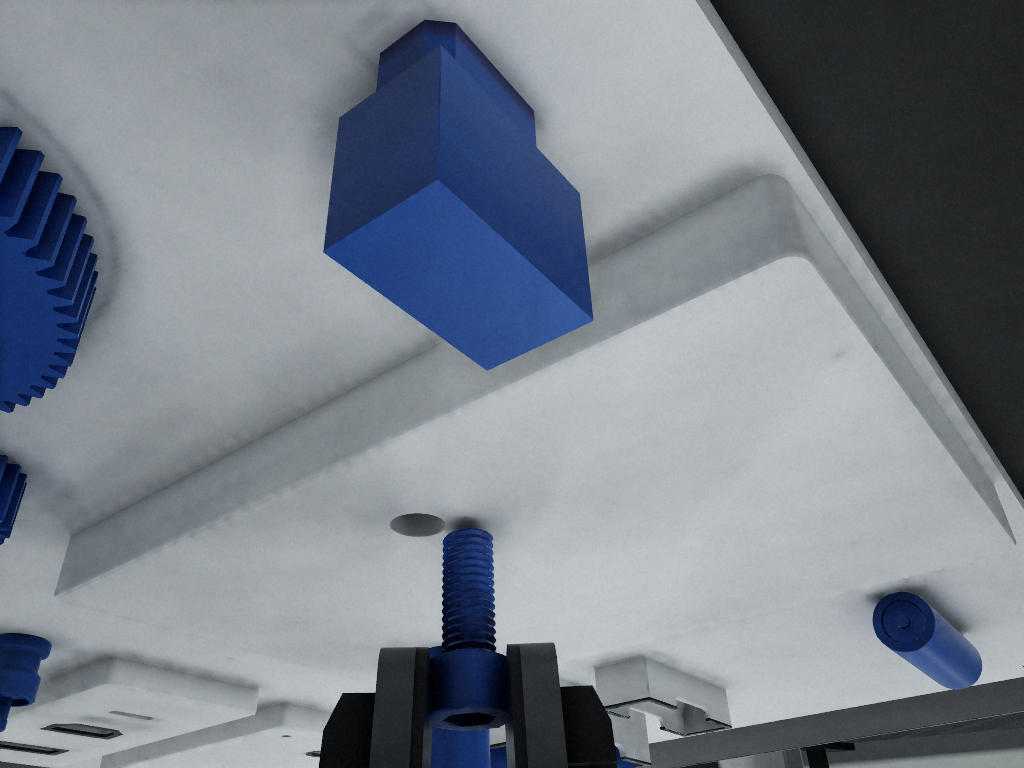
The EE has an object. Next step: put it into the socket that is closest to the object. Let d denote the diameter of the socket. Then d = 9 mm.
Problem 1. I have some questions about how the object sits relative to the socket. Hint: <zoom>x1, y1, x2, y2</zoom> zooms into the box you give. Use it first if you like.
<zoom>290, 430, 580, 720</zoom>
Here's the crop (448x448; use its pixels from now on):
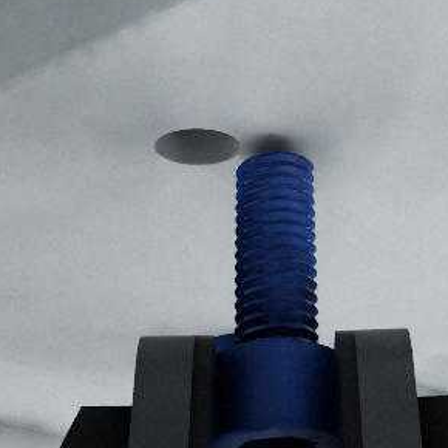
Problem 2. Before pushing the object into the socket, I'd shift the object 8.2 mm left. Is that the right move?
Not yet. Tilt the object's tail end 2° to the far side, pivoting on its leading end. Then make that move, and guide it straight in.
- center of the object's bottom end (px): (274, 166)
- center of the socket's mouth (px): (197, 148)
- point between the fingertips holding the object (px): (276, 447)
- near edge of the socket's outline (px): (196, 129)
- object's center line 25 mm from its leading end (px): (273, 407)
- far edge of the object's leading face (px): (273, 184)
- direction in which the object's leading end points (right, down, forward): [-0.03, -0.80, 0.59]
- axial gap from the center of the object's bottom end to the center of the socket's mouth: 2.3 mm
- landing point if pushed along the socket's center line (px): (274, 146)
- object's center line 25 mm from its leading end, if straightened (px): (275, 410)
